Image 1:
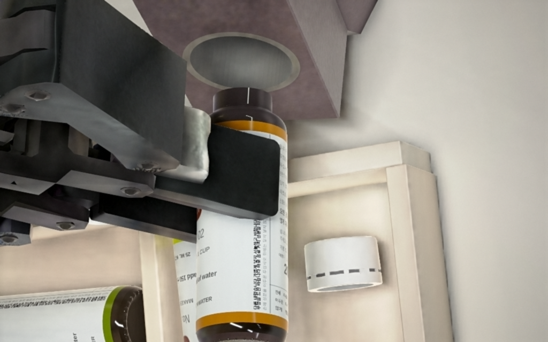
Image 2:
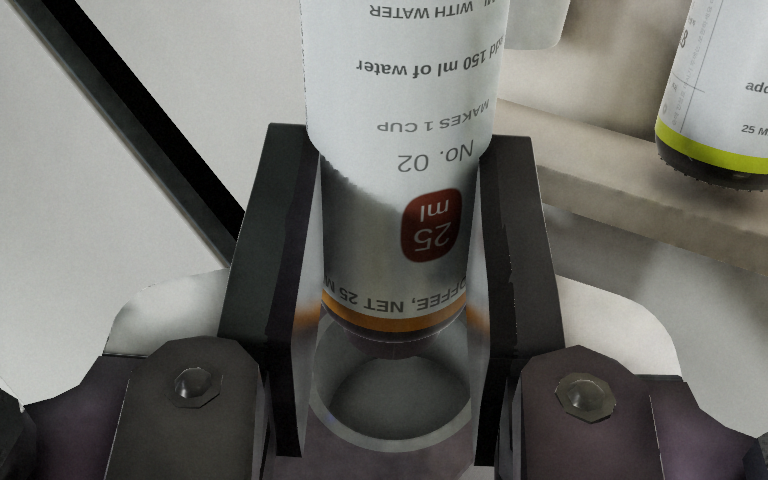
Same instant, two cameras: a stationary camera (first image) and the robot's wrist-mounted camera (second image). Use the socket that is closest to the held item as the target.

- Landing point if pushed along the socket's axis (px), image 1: (246, 65)

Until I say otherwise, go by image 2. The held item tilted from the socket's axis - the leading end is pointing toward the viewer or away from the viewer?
Toward
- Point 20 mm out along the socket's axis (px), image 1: (233, 127)
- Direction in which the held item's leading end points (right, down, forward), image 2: [-0.02, 0.75, 0.66]
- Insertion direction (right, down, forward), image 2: [0.05, 0.63, 0.78]
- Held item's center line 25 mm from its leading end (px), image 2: (396, 201)

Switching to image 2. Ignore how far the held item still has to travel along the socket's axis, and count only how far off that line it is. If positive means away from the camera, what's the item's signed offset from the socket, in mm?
+1.7 mm
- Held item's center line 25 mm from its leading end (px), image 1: (242, 184)

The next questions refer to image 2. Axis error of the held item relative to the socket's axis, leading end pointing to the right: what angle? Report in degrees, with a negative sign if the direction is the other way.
-5
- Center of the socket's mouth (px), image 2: (395, 362)
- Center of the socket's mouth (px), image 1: (241, 63)
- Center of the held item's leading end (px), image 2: (391, 321)
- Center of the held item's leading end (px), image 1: (242, 98)
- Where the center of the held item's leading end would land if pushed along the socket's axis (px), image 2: (394, 354)

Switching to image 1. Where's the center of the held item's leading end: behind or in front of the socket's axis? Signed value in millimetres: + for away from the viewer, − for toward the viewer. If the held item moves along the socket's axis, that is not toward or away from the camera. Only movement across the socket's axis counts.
+0.6

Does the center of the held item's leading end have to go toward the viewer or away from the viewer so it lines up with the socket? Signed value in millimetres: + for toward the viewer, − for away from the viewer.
+0.6
